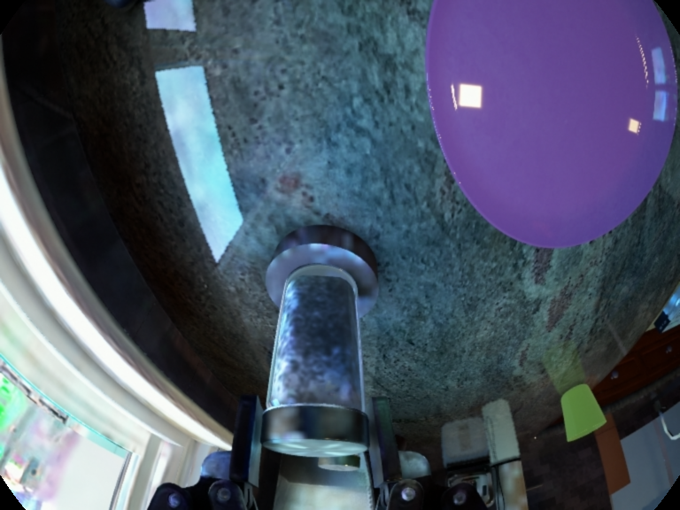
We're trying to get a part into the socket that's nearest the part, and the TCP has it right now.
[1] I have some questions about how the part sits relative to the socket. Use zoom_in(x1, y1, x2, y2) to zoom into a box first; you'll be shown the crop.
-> zoom_in(150, 170, 450, 470)
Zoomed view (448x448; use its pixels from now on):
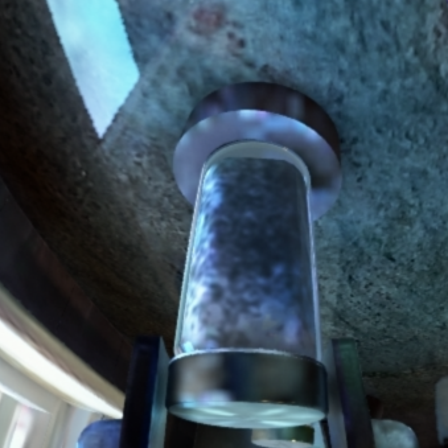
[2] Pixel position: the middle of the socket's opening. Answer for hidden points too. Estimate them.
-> (255, 181)
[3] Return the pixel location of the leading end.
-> (255, 176)
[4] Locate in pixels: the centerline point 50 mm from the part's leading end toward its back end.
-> (250, 289)
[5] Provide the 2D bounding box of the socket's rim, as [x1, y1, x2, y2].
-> [202, 139, 310, 216]
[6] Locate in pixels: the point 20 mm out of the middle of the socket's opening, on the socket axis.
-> (249, 218)
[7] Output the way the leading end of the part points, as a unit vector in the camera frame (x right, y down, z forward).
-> [-0.01, -0.64, 0.77]
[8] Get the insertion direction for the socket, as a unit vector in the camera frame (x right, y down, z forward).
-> [0.07, -0.61, 0.79]
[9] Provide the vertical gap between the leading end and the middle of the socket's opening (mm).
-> 4.1 mm
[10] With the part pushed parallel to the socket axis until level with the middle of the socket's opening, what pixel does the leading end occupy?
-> (256, 169)
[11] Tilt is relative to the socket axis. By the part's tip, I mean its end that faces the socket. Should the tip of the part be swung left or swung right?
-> It should be swung right.
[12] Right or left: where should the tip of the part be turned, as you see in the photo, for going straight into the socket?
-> right
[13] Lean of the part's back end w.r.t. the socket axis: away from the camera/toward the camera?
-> away
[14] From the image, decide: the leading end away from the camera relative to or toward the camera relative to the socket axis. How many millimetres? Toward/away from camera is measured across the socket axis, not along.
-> toward, 6.7 mm
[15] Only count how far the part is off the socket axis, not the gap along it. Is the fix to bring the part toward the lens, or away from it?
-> Away from the lens, 6.7 mm.
